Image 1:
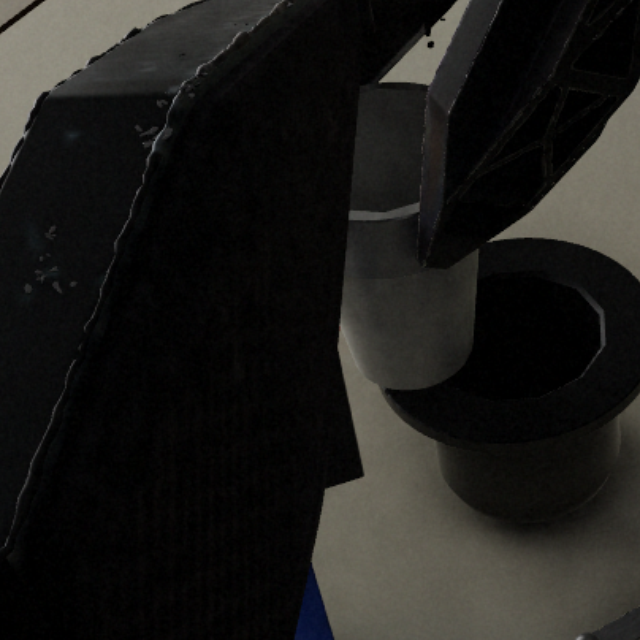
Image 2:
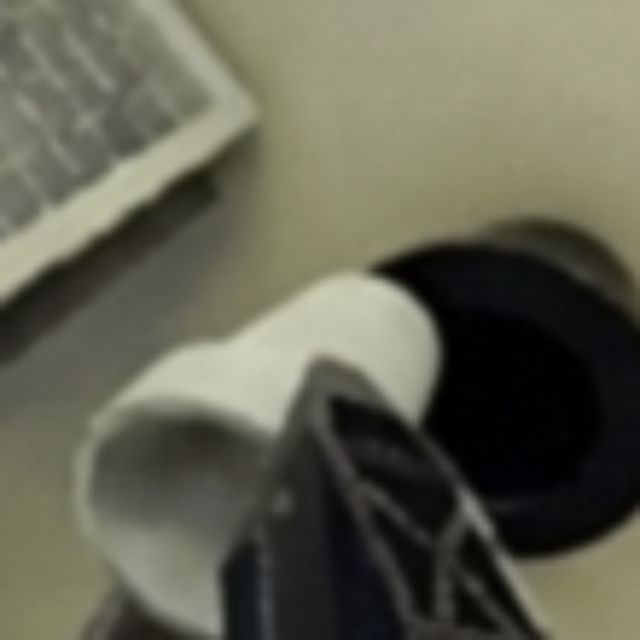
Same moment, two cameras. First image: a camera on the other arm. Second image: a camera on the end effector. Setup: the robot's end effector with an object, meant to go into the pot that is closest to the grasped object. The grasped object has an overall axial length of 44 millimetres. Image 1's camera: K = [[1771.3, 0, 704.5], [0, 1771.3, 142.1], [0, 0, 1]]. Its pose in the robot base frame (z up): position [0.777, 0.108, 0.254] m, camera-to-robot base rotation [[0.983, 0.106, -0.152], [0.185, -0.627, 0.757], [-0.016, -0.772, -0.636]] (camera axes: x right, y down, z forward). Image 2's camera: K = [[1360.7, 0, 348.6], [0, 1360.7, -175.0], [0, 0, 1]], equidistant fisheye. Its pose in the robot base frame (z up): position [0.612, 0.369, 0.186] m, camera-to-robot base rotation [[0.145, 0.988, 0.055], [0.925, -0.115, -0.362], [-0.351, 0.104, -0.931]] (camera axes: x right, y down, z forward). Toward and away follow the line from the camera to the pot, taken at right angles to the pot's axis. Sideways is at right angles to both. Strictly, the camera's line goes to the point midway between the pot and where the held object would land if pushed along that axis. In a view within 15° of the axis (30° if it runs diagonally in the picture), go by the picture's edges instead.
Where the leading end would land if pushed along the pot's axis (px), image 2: (383, 321)
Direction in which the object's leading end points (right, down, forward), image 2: [0.36, -0.12, 0.92]
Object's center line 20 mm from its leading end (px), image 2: (303, 421)
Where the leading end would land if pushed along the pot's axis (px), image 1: (418, 375)
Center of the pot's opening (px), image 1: (515, 333)
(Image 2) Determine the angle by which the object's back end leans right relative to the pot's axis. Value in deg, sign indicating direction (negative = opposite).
-0.1
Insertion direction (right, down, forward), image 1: [0.02, 0.77, 0.64]
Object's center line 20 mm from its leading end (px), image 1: (399, 261)
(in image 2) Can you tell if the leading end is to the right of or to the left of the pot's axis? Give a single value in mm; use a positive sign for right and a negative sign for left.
-18.2
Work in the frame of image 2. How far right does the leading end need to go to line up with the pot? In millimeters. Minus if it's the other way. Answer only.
+18.2
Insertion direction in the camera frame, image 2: [0.35, -0.10, 0.93]
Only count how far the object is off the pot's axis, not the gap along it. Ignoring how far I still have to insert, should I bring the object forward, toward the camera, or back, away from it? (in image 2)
I should bring it back.
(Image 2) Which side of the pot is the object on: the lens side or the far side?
the lens side
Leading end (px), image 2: (364, 344)
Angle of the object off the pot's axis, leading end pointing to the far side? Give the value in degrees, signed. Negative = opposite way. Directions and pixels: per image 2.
-1.1
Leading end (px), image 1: (413, 346)
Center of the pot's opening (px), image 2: (485, 413)
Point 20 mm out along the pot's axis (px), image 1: (505, 249)
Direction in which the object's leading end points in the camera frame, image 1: [0.00, 0.76, 0.65]
